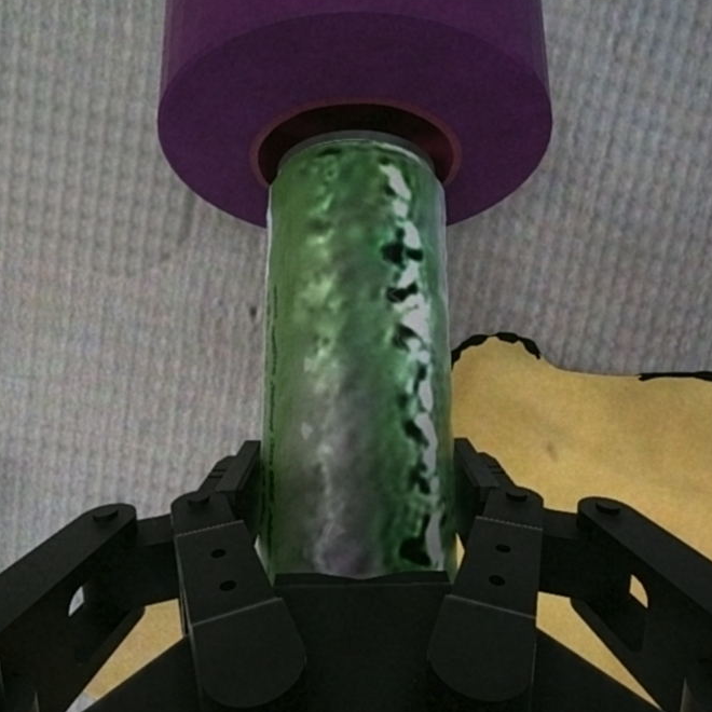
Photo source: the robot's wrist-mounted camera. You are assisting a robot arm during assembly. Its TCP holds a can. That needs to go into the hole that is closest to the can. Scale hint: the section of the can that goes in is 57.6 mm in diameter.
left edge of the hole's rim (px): (259, 170)

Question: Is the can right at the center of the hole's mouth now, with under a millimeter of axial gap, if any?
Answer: yes
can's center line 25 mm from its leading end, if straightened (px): (356, 249)
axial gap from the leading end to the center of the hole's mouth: 0.6 mm

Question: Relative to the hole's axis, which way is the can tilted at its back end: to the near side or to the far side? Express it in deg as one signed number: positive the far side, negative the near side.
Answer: 0

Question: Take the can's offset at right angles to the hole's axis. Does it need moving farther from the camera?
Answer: No.
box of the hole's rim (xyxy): [258, 103, 453, 213]
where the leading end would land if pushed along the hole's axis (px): (356, 176)
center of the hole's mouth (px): (355, 169)

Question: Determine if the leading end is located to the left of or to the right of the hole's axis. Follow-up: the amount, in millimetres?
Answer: 0.1 mm right

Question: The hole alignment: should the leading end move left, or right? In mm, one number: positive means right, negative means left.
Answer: -0.1
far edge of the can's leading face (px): (356, 213)
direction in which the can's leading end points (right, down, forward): [0.00, -0.99, 0.17]
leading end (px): (356, 178)
